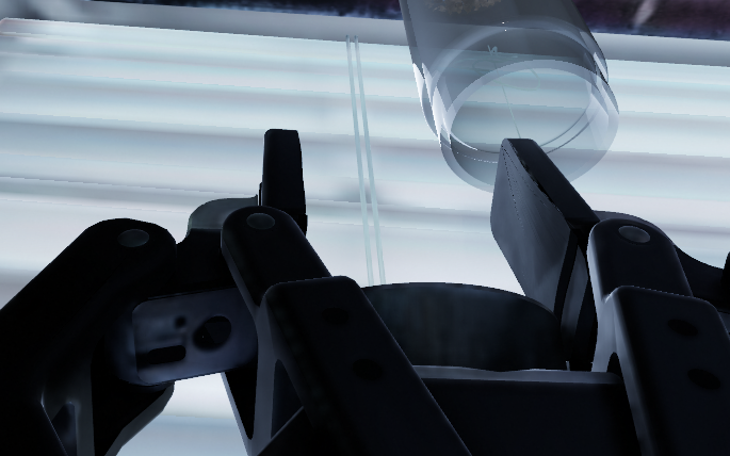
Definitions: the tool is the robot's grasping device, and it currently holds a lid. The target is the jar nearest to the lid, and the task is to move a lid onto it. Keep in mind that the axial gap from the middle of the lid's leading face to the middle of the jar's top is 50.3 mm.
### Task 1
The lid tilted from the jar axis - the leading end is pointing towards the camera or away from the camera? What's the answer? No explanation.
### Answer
towards

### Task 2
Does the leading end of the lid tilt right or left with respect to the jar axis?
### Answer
right

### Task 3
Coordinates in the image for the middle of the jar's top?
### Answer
x=528, y=131

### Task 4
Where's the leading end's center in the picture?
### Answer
x=420, y=328

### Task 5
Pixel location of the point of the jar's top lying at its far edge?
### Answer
x=541, y=193

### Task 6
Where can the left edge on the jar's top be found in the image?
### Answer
x=441, y=151

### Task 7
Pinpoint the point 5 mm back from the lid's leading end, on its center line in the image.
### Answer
x=422, y=359

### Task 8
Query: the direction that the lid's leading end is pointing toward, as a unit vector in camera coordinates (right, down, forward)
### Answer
[0.04, -0.81, 0.59]

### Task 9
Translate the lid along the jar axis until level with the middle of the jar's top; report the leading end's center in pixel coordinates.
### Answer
x=391, y=136

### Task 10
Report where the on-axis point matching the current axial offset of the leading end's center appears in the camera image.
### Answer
x=601, y=324
